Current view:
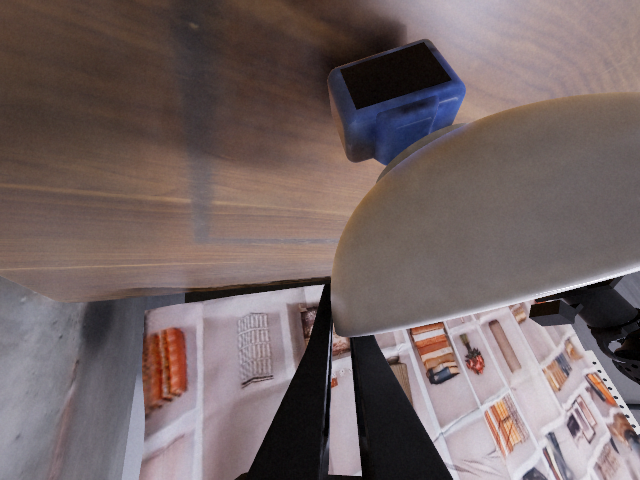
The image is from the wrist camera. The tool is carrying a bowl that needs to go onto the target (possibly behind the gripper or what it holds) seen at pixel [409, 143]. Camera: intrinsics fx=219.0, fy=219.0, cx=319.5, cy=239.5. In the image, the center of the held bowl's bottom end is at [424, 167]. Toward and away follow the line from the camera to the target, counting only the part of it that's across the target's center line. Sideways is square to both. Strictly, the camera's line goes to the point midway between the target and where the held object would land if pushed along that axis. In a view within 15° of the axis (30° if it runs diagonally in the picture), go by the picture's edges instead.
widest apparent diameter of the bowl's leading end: 122 px
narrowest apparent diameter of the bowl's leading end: 45 px
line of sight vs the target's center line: 52°
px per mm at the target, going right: 2.1
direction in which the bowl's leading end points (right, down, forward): [-0.30, -0.89, 0.33]
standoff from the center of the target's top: 15.1 mm
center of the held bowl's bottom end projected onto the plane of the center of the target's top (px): [413, 147]
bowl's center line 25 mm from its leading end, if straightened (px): [444, 206]
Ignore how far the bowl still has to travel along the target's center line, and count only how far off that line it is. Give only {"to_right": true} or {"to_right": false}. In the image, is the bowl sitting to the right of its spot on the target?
{"to_right": true}
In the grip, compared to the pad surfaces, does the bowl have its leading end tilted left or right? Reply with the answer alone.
left
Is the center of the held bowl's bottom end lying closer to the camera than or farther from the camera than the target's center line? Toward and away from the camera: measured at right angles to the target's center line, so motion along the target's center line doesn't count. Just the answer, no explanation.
farther
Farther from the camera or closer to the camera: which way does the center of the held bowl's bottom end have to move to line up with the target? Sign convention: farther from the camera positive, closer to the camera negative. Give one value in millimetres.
-5.0
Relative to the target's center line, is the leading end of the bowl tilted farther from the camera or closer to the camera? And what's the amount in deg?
7° closer
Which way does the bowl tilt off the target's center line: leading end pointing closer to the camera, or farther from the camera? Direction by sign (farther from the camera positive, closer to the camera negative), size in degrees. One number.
-7
